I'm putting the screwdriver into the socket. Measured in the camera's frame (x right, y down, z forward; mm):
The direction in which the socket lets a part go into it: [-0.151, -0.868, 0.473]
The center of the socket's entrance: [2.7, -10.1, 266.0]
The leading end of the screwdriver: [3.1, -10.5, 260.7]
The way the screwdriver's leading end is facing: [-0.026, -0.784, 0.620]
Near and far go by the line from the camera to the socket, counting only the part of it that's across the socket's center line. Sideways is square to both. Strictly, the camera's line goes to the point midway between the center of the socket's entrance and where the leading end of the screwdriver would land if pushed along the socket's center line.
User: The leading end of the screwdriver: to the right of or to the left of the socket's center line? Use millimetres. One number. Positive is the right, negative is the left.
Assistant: +1

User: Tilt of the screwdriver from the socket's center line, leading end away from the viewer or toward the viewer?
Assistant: Away

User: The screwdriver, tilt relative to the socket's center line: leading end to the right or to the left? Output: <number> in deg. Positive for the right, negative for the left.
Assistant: +6.0

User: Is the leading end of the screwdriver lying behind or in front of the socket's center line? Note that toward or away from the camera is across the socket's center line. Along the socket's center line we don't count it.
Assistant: In front
